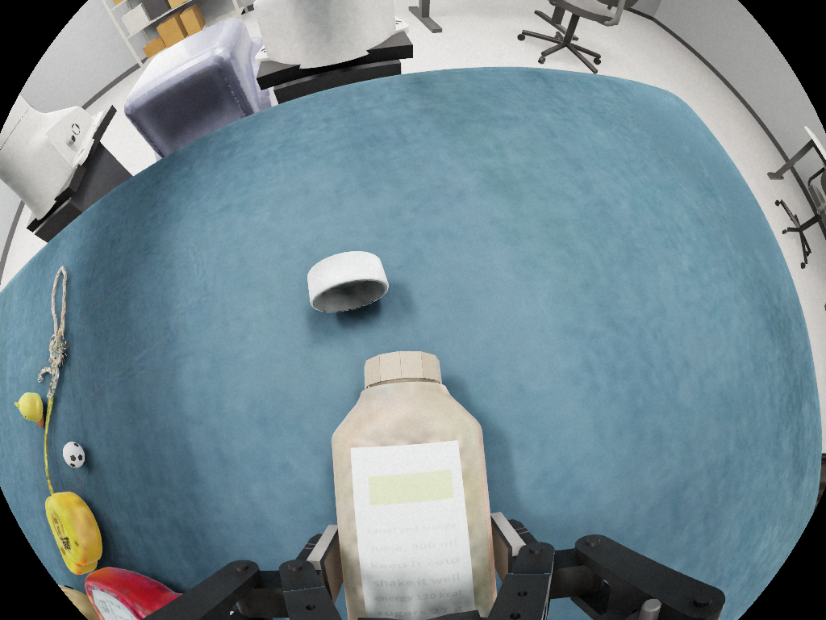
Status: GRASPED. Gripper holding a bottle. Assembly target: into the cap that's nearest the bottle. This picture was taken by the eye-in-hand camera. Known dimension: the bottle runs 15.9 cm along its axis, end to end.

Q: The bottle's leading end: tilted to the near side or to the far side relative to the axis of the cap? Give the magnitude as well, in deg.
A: 11 degrees to the far side
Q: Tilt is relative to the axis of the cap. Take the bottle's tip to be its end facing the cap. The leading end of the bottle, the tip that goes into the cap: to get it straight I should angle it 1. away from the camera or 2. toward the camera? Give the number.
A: 2
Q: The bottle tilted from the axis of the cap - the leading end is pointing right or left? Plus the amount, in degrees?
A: 12 degrees right
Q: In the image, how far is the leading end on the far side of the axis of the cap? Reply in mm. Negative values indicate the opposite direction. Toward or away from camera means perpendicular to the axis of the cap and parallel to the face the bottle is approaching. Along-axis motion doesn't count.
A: -3
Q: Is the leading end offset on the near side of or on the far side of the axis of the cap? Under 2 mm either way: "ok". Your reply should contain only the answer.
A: Near side
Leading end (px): (401, 364)
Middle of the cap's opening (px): (350, 297)
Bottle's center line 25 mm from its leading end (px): (405, 416)
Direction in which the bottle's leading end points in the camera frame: [-0.08, -0.88, 0.47]
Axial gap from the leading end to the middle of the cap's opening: 41 mm
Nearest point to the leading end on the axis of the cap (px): (369, 373)
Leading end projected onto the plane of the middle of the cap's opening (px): (379, 286)
